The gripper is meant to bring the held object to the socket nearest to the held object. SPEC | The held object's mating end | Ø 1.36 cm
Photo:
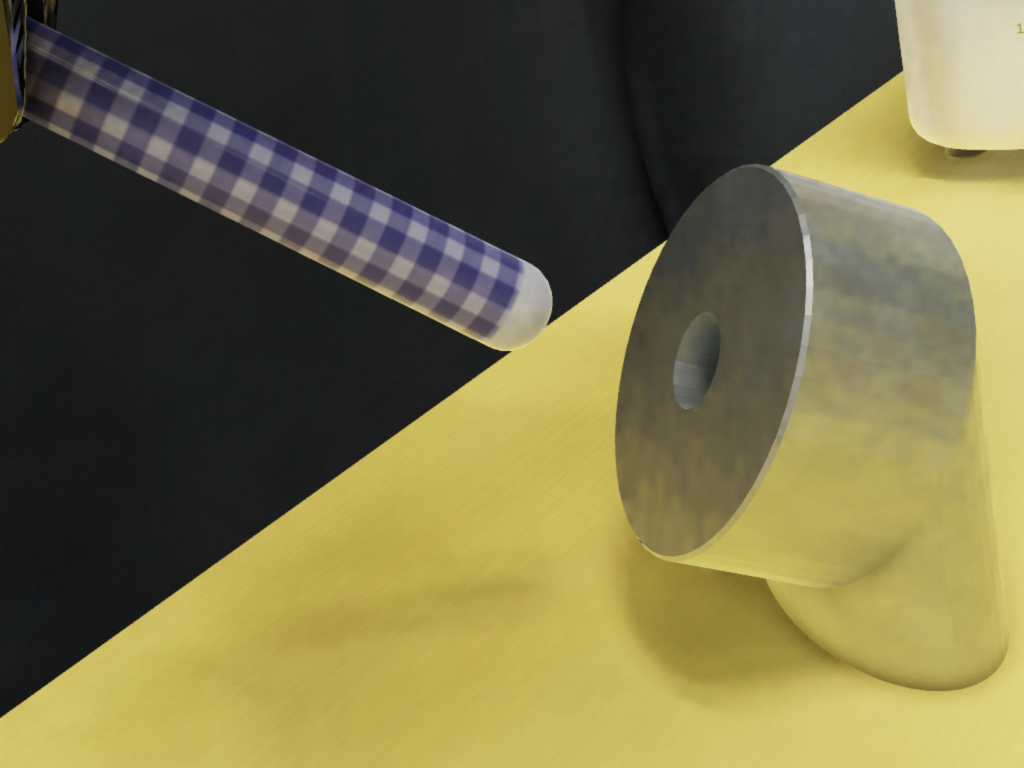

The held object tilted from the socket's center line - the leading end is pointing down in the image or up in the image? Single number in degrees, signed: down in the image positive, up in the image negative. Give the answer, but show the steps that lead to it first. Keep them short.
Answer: Leading end at (543, 323)
50 mm back along its center line: (232, 163)
If it were straight, that would be at (204, 242)
The difference has a component of 82.5 px up in the image
At about 7.41 px/mm, that's 82.5 / 7.41 = 11.1 mm
Its back end leans asin(11.1 / 50) = 13° that way, so its leading end points down in the image
=> 13
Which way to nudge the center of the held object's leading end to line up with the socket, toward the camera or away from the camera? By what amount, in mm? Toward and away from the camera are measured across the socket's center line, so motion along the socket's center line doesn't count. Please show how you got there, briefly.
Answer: Leading end at (543, 323), socket at (696, 360)
Gap along the axis ≈ 21.0 mm
Pushed straight in, it lands at (670, 353)
Its miss has a component of 26.4 px away from the camera
Scale that way ≈ 2.71 px/mm
Offset = 26.4 / 2.71 = 9.7 mm
=> 9.7 mm toward
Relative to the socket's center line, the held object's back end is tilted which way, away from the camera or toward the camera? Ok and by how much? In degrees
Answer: 5 deg toward
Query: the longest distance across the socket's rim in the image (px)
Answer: 100
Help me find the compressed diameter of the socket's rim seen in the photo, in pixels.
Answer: 42
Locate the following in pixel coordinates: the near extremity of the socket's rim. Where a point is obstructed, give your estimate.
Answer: (717, 365)
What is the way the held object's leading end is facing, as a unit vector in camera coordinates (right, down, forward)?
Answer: [0.84, 0.41, 0.35]
